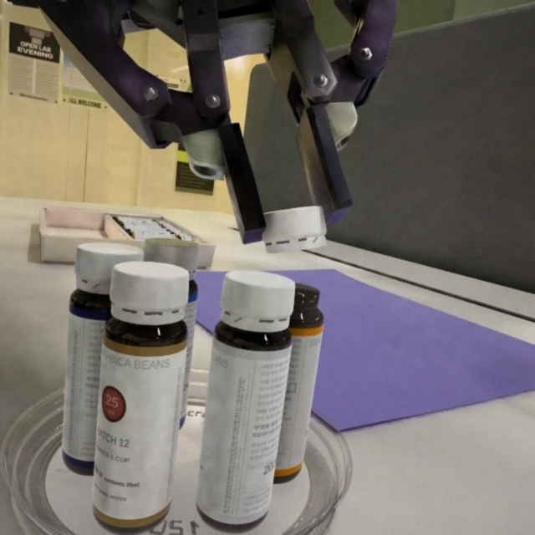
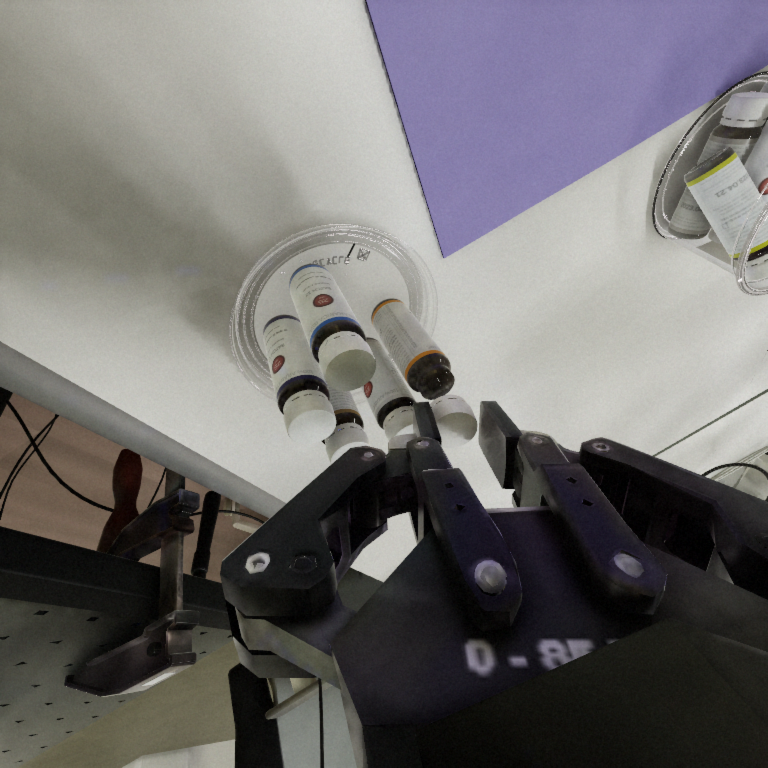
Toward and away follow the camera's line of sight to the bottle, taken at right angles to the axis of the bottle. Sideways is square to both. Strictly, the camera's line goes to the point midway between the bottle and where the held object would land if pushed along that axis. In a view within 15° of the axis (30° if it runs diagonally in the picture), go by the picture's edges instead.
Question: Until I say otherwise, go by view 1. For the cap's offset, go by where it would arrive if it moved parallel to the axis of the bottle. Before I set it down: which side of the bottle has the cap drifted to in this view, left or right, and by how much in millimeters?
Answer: Left, 1.1 millimeters
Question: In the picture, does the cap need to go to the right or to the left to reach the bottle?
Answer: It needs to go to the right.
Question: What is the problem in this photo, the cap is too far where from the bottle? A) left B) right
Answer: A
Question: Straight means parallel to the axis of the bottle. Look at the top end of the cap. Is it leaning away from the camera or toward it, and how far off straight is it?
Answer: Away from the camera, 5 degrees
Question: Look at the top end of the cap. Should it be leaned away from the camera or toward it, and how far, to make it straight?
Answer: Toward the camera, 5 degrees
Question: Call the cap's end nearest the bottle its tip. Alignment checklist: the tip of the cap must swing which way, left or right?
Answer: left
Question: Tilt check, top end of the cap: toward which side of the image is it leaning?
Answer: Left
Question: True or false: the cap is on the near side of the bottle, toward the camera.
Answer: True
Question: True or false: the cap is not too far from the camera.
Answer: True
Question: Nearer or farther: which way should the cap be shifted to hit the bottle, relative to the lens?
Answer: Farther
